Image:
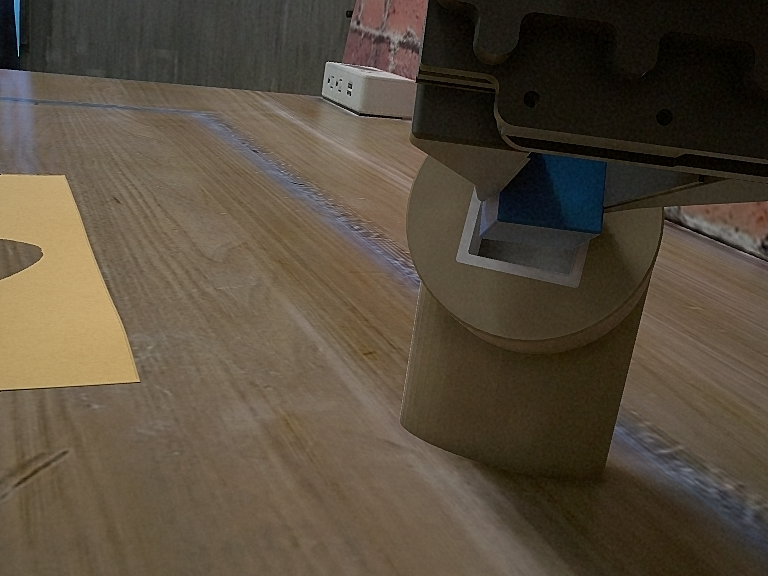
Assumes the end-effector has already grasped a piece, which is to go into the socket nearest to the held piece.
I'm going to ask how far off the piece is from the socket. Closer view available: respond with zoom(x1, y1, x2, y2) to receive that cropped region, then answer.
zoom(360, 80, 630, 350)
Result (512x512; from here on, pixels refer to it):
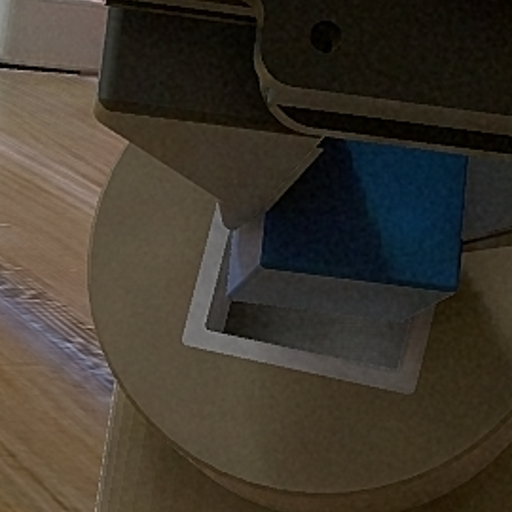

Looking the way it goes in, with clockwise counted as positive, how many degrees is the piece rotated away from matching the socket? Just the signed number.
-8.3

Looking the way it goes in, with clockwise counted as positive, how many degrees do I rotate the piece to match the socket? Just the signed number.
+8.3

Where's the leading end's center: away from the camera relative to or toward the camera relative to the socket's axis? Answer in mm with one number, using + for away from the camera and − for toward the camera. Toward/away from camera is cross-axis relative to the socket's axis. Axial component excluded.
+3

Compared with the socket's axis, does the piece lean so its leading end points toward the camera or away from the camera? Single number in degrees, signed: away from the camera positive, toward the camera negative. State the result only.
+8.1

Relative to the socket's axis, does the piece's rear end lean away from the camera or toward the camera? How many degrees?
8.1° toward

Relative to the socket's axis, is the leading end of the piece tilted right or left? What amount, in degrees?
16.0° left
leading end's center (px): (323, 223)
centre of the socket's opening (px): (323, 256)
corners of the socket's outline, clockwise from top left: (251, 145), (444, 180), (398, 371), (204, 329)
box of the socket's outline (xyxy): [204, 145, 444, 371]
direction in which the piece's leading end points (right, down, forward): [-0.07, 0.11, 0.99]
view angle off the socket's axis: 15.0°
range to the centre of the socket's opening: 23.7 cm
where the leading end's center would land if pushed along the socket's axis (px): (325, 232)
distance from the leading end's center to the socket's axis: 3 mm
